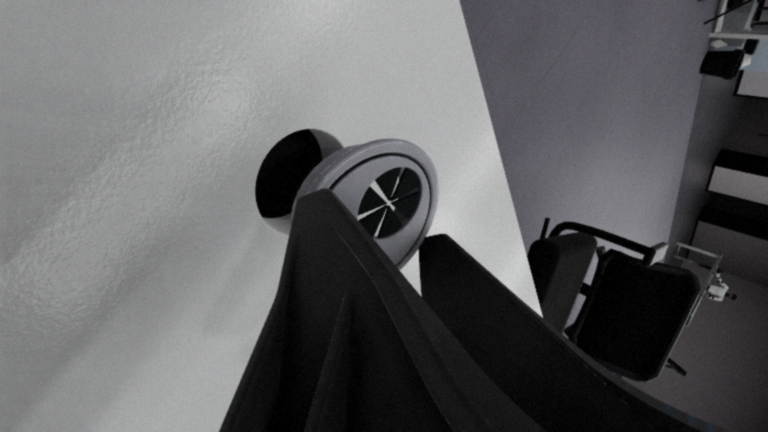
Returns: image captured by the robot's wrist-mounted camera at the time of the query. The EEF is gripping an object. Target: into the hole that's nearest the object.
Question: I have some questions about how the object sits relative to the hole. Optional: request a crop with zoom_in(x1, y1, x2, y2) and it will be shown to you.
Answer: zoom_in(100, 0, 490, 390)
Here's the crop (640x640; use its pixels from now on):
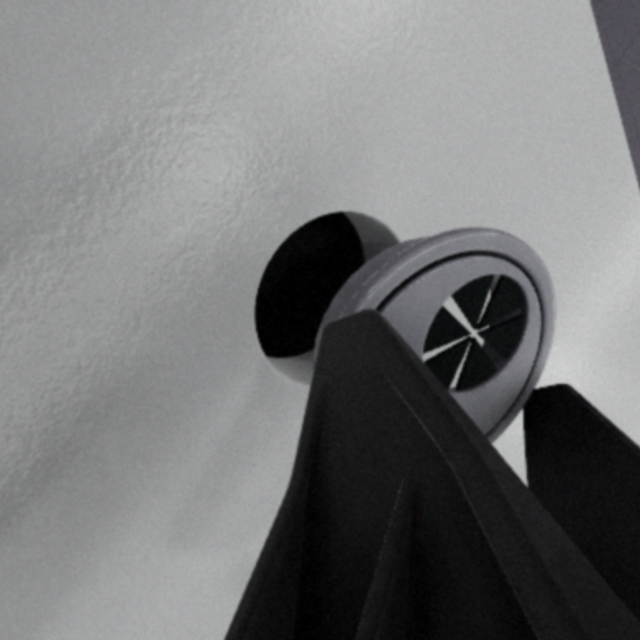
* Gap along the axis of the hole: 50 mm

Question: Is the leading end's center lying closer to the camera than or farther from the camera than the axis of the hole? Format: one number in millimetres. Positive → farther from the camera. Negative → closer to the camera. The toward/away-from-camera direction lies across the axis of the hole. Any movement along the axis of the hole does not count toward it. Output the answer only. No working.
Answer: -18

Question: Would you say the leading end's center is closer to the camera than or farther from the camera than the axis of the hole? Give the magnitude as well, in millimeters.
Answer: 18 mm closer
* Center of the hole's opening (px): x=339, y=302
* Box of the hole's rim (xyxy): [255, 212, 410, 386]

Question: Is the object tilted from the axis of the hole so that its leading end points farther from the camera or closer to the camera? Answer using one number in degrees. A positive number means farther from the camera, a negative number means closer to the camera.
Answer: 1

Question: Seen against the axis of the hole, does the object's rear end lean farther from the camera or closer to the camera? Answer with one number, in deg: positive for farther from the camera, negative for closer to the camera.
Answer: -1

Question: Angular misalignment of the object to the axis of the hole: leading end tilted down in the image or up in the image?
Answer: Up

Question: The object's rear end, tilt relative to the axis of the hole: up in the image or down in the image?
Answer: Down
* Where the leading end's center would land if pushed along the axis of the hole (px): x=293, y=277
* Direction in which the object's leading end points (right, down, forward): [-0.61, -0.46, 0.65]
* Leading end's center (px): x=411, y=338
